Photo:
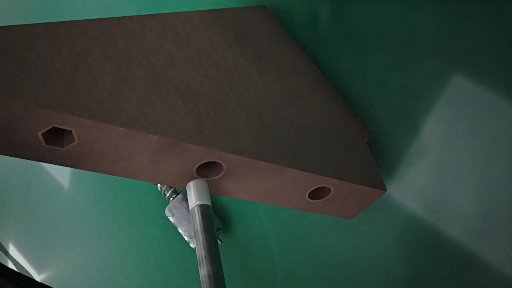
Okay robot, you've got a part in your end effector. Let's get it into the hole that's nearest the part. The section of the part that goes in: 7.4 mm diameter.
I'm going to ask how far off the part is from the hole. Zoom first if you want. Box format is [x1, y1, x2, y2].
[120, 110, 250, 240]
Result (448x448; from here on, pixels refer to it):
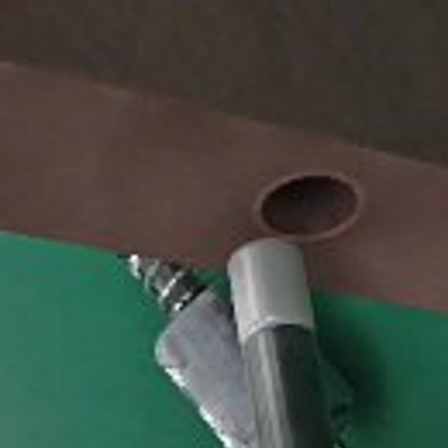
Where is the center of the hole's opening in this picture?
(309, 206)
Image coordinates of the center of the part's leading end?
(264, 254)
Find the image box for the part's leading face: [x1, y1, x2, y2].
[227, 234, 300, 274]
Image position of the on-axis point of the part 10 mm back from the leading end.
(278, 341)
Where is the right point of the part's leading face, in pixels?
(300, 248)
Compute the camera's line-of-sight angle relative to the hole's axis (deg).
53
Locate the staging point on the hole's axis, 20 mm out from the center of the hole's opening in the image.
(337, 377)
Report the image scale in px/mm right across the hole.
10.0
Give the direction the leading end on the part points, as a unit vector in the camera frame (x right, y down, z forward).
[-0.21, -0.79, 0.58]
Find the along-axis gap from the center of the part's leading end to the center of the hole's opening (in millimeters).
3
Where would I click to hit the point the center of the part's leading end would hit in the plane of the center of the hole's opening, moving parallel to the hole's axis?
(261, 233)
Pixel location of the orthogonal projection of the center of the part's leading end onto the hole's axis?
(312, 227)
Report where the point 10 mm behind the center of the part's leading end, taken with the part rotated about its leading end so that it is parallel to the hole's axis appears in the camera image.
(276, 338)
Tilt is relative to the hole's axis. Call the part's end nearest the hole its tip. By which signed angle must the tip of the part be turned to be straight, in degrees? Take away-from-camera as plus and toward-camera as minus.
+3°
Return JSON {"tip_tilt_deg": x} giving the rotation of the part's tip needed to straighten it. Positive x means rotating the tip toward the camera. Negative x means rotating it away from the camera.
{"tip_tilt_deg": -3}
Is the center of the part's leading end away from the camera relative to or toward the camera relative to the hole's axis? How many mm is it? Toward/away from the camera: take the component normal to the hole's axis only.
3 mm away
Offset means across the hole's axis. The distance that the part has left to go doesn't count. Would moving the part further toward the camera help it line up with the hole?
Yes
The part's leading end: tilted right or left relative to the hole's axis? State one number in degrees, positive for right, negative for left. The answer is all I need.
-1
